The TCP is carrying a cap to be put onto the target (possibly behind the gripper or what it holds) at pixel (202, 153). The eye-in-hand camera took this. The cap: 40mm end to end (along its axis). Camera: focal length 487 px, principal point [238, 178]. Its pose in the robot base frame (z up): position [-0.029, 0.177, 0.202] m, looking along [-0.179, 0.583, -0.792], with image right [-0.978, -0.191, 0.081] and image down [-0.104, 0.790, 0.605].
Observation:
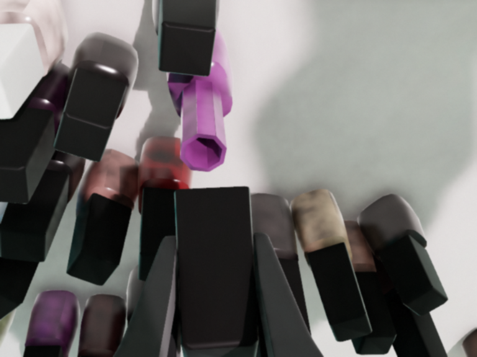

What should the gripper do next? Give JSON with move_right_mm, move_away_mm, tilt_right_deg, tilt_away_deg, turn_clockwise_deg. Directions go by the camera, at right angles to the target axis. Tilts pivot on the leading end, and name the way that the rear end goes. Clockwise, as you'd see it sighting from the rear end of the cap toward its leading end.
{"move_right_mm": -2.0, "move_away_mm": 0.4, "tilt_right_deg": 0, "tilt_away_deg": -16, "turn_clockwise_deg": 0}
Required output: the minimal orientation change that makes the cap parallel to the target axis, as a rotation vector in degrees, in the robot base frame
[15, 3, 0]
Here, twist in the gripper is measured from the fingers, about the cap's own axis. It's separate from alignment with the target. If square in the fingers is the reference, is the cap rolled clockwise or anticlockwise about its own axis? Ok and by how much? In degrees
Clockwise, 1 degree
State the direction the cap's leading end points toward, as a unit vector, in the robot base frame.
[0.05, -0.26, -0.96]
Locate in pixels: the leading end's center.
[212, 208]
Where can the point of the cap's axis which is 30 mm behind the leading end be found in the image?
[218, 314]
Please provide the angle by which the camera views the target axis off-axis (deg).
34 degrees
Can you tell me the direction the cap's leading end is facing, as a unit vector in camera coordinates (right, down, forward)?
[-0.08, -0.80, 0.60]
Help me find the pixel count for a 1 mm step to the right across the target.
3.2
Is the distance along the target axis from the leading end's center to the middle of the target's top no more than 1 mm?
No
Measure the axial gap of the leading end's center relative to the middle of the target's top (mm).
27.5 mm
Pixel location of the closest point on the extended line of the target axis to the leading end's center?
[205, 210]
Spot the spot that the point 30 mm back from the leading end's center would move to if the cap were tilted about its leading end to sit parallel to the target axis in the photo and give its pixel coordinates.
[218, 296]
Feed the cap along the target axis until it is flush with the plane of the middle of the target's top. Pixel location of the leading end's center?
[209, 152]
